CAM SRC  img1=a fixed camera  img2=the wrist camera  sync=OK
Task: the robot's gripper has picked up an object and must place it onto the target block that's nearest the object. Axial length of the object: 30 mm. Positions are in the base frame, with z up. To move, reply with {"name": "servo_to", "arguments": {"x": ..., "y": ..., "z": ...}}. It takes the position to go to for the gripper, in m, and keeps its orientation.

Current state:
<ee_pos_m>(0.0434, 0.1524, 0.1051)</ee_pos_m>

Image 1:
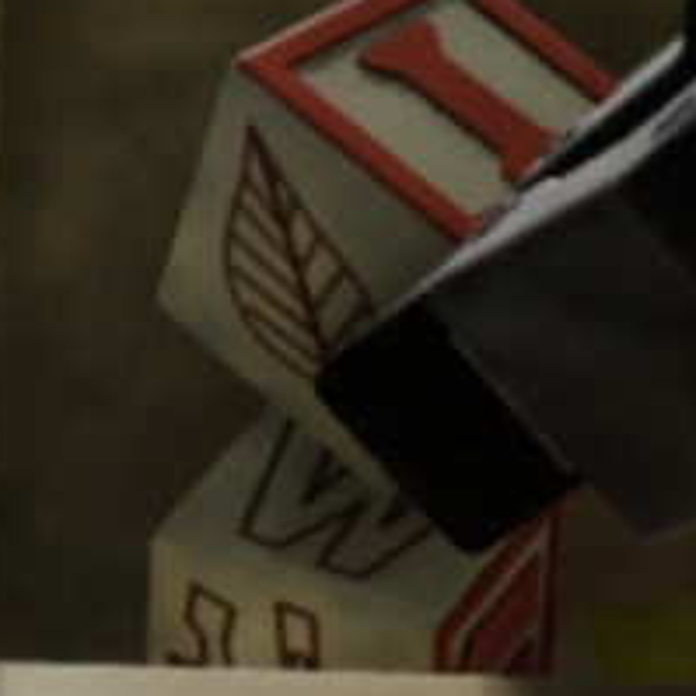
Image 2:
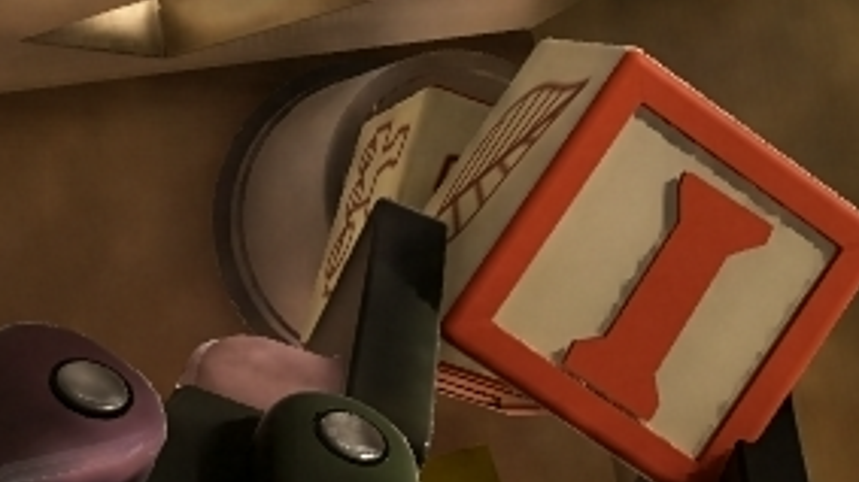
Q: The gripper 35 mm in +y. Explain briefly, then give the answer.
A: Now at (0.0434, 0.1524, 0.1051)
Move by (0.0000, 0.0350, 0.0000)
x: 0.0434 + 0.0000 = 0.0434
y: 0.1524 + 0.0350 = 0.1874
z: 0.1051 + 0.0000 = 0.1051
=> {"name": "servo_to", "arguments": {"x": 0.0434, "y": 0.1874, "z": 0.1051}}

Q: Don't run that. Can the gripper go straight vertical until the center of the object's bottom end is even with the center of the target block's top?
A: {"name": "servo_to", "arguments": {"x": 0.0434, "y": 0.1524, "z": 0.0872}}
